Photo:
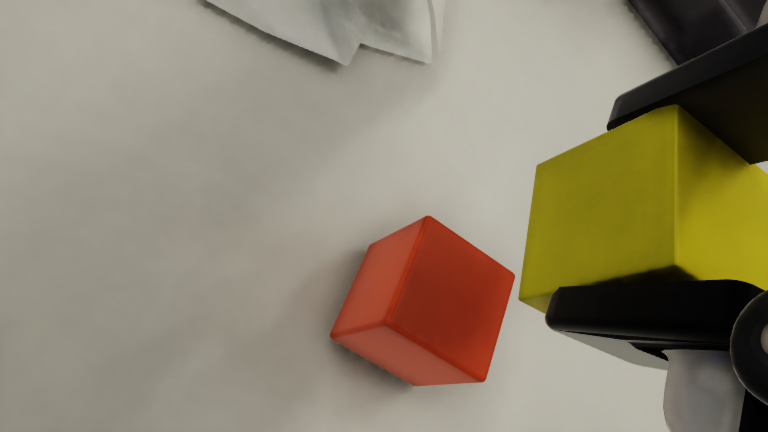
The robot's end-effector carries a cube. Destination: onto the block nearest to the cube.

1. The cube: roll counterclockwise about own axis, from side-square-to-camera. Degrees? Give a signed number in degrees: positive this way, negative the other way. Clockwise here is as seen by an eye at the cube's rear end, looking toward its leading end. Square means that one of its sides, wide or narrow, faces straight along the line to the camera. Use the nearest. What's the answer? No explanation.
-33

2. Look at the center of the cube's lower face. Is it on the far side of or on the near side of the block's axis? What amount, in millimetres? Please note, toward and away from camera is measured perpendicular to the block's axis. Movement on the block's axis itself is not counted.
8 mm to the far side

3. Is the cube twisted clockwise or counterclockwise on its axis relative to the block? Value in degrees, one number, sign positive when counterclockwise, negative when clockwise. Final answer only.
8

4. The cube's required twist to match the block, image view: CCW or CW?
CW

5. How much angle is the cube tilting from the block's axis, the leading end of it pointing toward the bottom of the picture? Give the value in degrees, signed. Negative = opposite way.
-1

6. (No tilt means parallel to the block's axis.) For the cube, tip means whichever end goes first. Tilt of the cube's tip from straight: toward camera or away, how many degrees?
Toward, 2°

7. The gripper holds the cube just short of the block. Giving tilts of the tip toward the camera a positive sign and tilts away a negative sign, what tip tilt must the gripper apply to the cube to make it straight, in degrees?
-2°

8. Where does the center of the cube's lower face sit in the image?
(581, 260)

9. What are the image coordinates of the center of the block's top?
(457, 296)

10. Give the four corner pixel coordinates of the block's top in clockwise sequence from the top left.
(428, 211), (518, 273), (488, 384), (385, 322)

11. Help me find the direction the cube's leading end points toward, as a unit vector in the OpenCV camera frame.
[-0.53, 0.28, 0.80]

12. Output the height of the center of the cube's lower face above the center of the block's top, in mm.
30

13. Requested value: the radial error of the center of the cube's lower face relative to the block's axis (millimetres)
8
